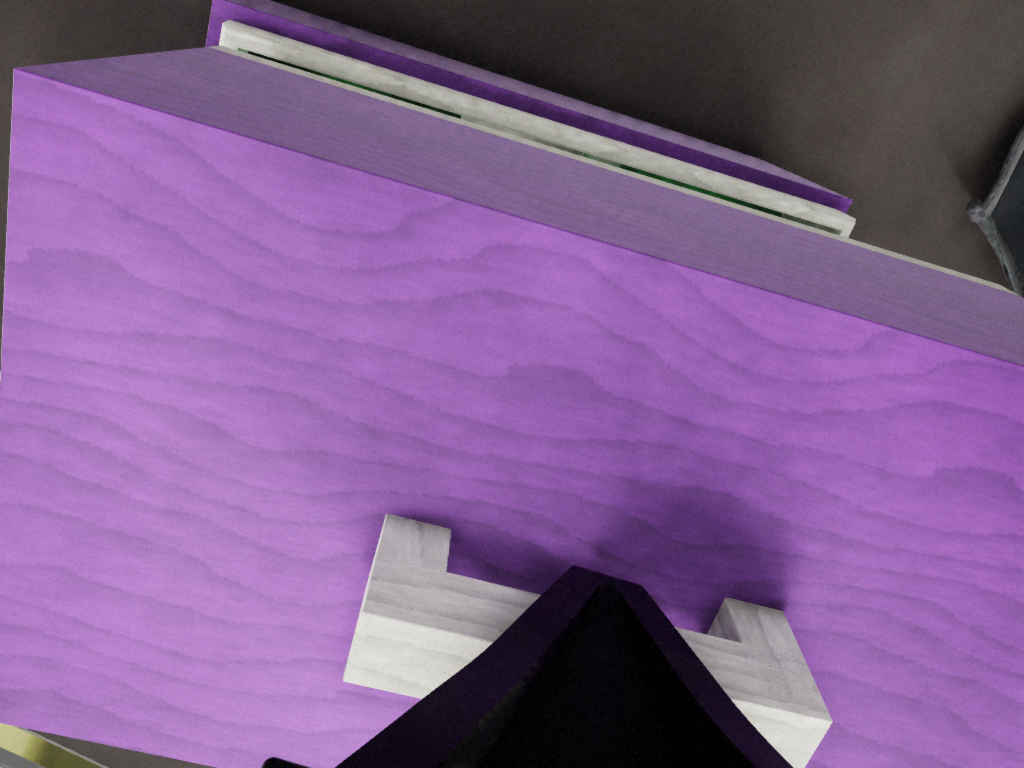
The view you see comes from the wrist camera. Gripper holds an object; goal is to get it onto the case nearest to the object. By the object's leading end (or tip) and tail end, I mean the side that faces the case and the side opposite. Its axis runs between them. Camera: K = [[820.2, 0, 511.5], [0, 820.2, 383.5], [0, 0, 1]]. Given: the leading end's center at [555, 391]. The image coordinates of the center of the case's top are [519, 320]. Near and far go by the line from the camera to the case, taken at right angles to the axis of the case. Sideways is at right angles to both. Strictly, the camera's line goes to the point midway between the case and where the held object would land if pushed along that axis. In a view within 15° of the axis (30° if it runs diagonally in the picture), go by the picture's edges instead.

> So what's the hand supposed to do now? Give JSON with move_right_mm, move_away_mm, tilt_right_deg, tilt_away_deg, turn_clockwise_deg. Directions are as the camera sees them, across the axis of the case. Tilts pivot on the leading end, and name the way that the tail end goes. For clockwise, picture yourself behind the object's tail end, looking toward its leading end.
{"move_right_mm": 0.2, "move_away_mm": -7.3, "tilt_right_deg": 9, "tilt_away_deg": 7, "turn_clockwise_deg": 1}
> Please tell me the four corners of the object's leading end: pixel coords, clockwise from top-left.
[194, 36], [1020, 290], [815, 646], [138, 482]
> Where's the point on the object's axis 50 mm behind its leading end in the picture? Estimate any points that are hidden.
[568, 506]
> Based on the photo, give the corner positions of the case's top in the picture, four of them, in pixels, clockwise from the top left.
[222, 23], [859, 221], [716, 517], [158, 425]
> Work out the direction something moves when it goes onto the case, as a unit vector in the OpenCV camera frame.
[-0.19, -0.44, 0.88]
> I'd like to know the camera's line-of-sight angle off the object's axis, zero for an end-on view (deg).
25°
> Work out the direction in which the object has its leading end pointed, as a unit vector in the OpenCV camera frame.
[0.00, -0.41, 0.91]
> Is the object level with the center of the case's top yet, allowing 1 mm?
no
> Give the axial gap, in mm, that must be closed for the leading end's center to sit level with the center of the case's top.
29.6 mm
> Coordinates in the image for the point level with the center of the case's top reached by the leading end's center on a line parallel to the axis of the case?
[529, 342]
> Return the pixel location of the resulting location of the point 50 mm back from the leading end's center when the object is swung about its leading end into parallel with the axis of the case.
[620, 513]
